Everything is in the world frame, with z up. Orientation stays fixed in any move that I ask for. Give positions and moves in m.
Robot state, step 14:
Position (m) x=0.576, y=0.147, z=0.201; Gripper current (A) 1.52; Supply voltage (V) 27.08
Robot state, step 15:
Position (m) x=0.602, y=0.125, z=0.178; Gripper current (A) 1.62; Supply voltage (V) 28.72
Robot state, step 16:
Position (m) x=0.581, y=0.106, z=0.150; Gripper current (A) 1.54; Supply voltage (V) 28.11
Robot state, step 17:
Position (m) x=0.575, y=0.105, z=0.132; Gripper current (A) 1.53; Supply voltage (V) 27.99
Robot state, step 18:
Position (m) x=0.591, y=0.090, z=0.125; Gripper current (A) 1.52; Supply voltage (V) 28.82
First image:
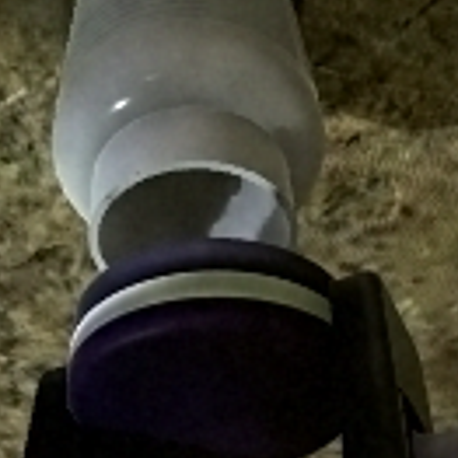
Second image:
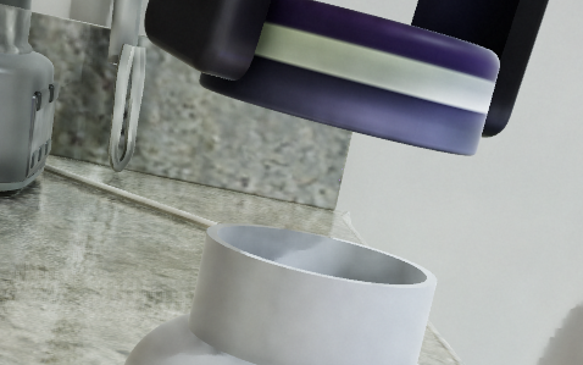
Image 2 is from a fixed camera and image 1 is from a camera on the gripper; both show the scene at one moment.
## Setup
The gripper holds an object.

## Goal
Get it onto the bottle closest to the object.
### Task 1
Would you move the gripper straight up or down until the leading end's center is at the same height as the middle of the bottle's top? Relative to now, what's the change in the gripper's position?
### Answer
x=0.000, y=0.000, z=-0.019

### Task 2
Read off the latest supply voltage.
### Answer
28.82 V

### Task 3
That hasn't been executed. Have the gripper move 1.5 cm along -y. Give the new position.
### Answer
x=0.591, y=0.075, z=0.125
